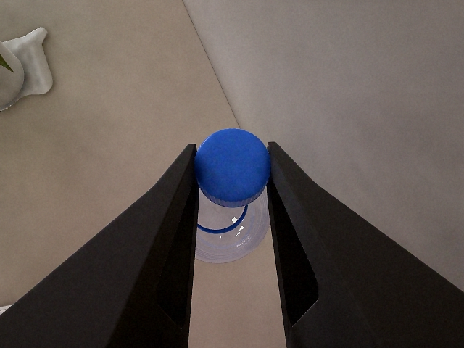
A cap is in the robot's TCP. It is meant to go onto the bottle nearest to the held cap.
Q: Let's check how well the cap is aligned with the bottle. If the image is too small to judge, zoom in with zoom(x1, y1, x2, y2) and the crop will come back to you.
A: zoom(150, 80, 340, 270)
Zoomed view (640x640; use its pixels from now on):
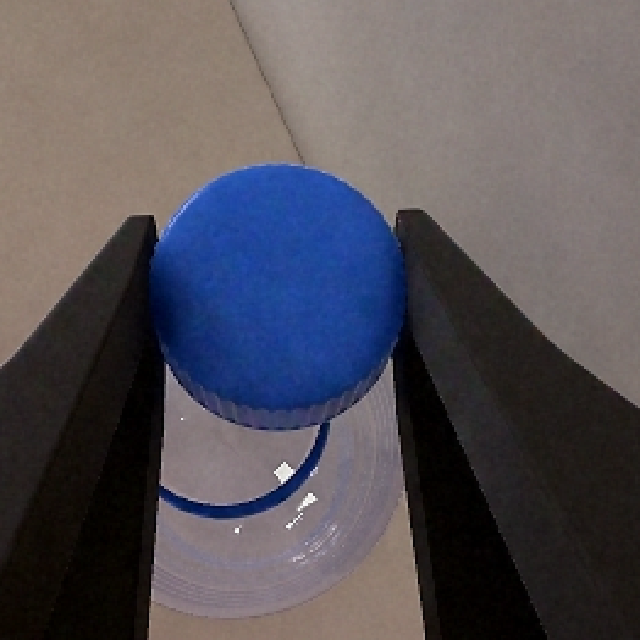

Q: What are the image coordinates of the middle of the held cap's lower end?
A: (277, 311)

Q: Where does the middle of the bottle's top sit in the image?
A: (222, 401)

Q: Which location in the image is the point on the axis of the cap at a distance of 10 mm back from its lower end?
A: (278, 287)

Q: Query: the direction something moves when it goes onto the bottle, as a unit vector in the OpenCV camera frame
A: [-0.02, 0.21, 0.98]

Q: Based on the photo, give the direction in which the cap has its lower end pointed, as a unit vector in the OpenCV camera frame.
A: [-0.01, 0.27, 0.96]

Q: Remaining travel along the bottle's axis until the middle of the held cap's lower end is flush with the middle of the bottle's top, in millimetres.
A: Can't tell exactly when looking along the axis: probably 0 to 9 mm. A side view would help.

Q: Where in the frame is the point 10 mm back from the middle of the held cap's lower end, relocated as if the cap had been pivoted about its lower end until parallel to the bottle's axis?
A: (279, 292)

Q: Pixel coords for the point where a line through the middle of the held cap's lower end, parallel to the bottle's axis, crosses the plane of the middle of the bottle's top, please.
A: (276, 321)

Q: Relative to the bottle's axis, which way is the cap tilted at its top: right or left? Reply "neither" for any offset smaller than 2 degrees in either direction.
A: neither

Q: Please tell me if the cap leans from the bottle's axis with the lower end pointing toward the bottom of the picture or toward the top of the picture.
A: Down

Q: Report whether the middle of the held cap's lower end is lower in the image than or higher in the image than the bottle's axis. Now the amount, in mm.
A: Higher, 10 mm
